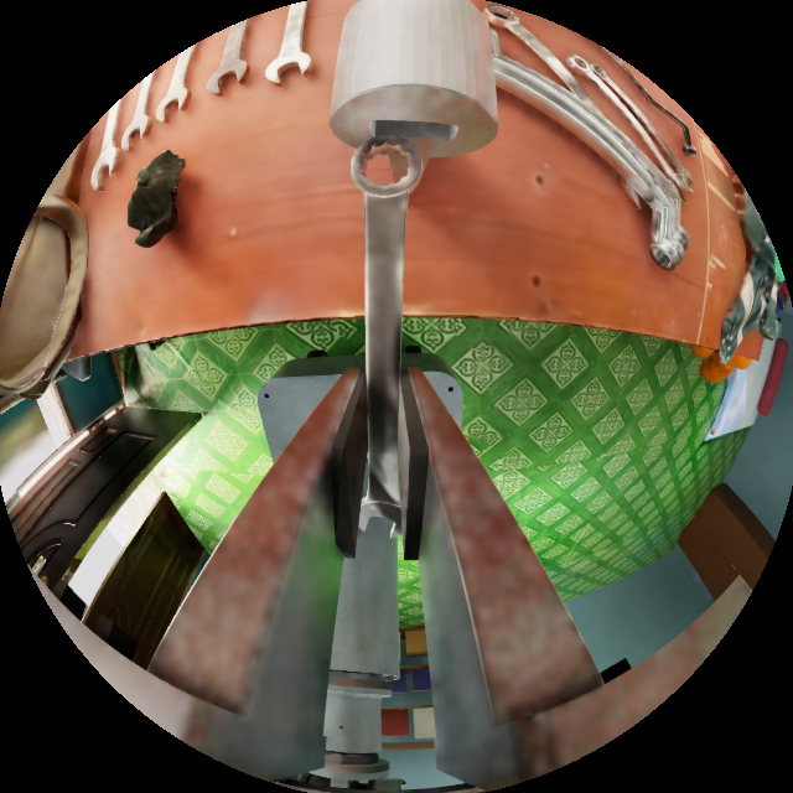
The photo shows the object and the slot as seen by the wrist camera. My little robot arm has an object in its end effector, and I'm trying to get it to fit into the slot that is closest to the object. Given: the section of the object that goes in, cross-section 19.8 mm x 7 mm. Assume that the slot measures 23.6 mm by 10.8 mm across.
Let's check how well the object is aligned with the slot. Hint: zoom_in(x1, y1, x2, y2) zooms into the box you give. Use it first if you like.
zoom_in(230, 50, 560, 380)
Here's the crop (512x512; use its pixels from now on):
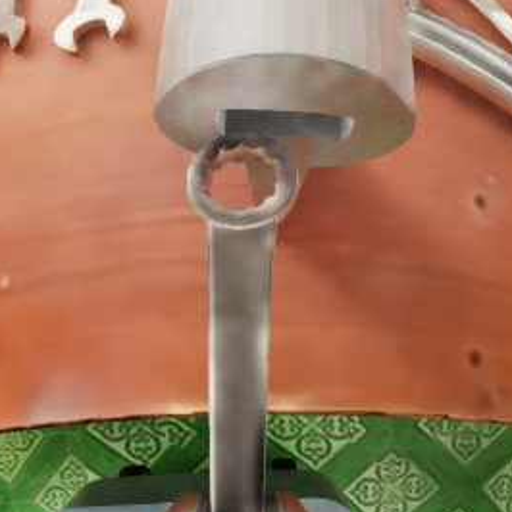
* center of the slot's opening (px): (284,124)
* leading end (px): (244,137)
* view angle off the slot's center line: 61.0°
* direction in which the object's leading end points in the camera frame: [0.02, -0.90, -0.44]
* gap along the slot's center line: 2.1 mm
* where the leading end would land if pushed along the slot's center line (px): (244,128)
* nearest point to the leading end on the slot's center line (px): (284,133)
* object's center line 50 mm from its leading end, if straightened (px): (235,392)
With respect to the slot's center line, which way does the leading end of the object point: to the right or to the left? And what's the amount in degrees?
left, 0.5°
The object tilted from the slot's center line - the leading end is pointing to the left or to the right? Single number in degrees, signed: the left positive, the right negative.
0.5
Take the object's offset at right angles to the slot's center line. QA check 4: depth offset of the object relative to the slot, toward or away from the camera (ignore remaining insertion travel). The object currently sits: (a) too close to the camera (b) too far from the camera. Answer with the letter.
b
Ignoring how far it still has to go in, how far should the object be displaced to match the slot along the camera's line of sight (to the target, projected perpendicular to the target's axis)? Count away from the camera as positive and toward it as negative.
-2.4 mm
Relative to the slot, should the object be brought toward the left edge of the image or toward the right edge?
It should be brought toward the right edge.
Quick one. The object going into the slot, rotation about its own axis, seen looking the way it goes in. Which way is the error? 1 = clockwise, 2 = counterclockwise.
2
